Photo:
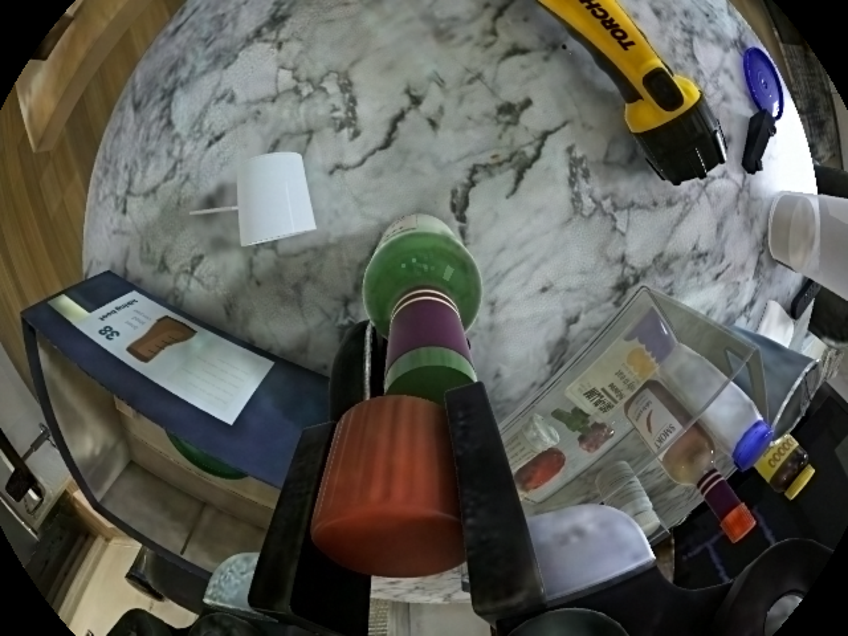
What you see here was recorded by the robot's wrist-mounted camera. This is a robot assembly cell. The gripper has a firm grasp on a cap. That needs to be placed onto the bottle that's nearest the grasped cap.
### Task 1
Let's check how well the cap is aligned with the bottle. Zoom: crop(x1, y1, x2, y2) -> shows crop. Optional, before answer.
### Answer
crop(270, 290, 550, 570)
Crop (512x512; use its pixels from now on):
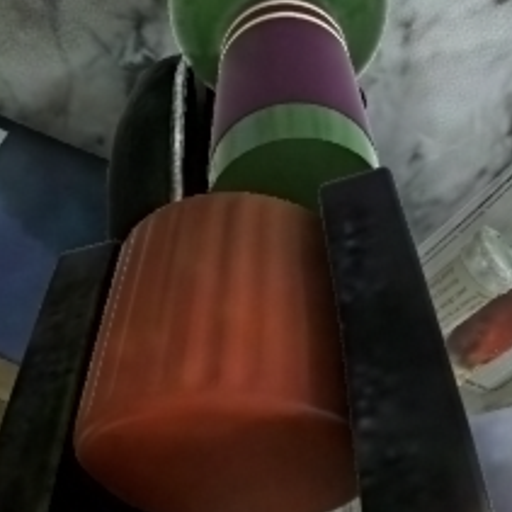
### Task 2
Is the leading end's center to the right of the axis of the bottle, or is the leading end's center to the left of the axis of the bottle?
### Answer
Left
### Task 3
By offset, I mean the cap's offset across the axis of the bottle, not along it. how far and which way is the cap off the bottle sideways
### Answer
6.5 mm left
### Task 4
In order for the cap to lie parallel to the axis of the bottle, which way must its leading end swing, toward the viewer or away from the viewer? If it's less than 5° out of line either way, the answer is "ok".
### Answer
ok
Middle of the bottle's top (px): (297, 215)
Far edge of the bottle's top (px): (296, 279)
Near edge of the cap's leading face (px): (230, 189)
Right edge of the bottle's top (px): (387, 211)
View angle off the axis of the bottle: 39°
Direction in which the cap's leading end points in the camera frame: [-0.02, -0.41, 0.91]
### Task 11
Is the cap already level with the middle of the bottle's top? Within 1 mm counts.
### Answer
No
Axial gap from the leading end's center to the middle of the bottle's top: 10.2 mm
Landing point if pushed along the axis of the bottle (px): (239, 219)
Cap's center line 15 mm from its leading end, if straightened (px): (233, 408)
